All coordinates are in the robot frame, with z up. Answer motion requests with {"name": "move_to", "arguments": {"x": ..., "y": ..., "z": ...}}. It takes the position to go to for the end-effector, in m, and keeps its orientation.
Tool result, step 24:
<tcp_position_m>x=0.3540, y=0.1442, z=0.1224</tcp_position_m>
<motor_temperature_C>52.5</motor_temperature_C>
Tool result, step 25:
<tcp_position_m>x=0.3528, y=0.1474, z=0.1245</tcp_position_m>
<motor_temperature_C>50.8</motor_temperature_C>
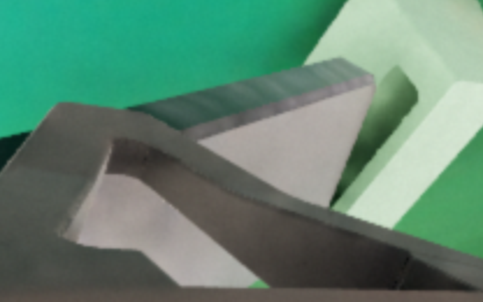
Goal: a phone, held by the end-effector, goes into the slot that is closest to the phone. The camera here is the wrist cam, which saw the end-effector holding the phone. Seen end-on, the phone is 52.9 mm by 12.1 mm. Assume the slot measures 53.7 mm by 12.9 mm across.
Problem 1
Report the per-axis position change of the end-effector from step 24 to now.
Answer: x=-0.0012, y=0.0032, z=0.0021
